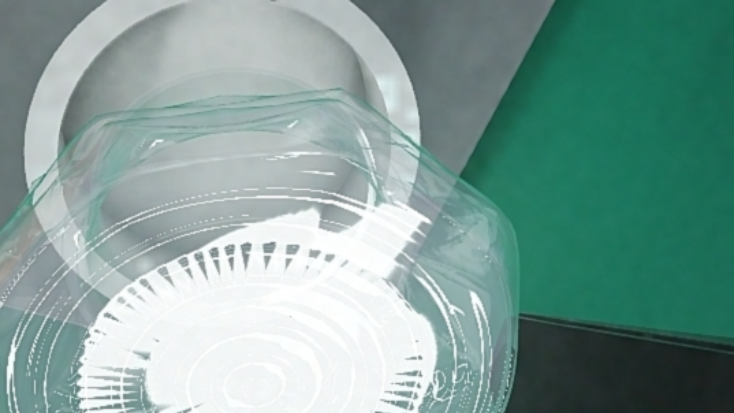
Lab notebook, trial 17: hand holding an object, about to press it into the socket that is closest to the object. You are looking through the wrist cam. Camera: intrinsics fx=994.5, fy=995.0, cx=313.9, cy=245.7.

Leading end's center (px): [235, 196]
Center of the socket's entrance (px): [229, 162]
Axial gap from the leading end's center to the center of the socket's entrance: 3.2 mm
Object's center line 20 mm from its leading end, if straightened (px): [253, 265]
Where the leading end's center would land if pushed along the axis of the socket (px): [233, 187]
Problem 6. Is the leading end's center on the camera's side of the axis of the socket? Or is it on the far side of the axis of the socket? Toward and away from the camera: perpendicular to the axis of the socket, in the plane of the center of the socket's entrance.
Far side
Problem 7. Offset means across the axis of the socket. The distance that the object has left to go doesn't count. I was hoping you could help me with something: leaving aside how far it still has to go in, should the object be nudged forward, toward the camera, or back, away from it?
forward
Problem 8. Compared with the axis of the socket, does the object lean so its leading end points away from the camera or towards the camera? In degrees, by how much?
4.1° towards
